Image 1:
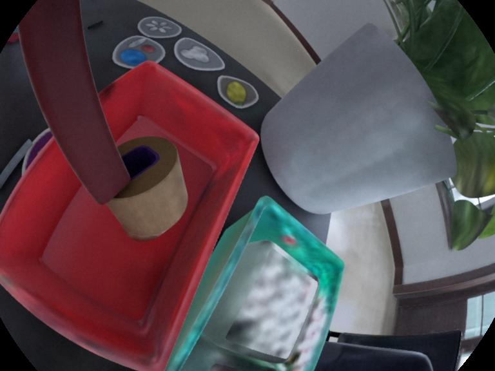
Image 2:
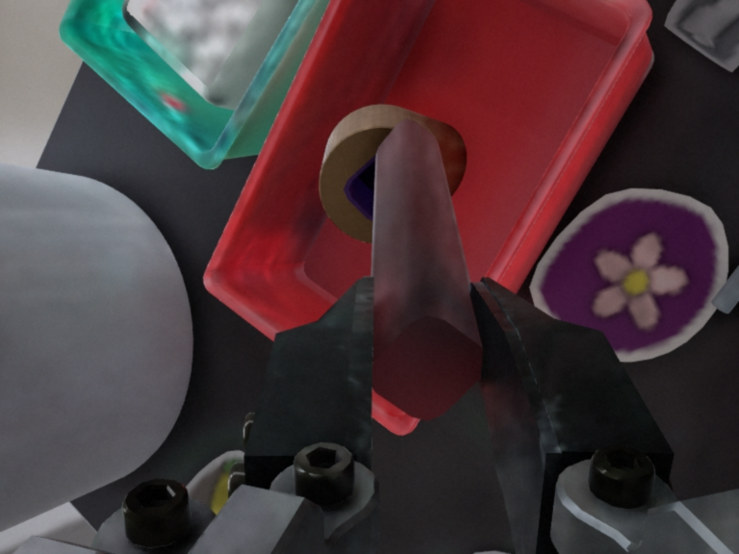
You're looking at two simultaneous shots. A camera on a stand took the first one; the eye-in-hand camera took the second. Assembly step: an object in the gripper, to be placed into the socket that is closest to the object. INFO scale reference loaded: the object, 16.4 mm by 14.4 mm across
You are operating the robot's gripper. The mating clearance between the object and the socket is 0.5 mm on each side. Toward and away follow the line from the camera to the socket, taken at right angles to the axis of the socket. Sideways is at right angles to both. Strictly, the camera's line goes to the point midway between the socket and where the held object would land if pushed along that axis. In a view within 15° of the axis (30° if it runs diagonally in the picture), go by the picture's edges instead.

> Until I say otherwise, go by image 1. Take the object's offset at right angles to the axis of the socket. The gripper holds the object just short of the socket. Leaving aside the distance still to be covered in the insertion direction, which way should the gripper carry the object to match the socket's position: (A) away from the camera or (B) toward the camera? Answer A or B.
A
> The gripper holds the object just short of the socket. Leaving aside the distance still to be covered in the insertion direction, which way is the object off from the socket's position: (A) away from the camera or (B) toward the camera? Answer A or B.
B
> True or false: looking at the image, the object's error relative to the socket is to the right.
False
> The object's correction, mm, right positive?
13.0 mm
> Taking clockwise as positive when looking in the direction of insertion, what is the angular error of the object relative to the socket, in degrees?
-8°
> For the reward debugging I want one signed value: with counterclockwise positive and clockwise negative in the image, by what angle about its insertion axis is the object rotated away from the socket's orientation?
8°
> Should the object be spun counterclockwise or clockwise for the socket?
Clockwise
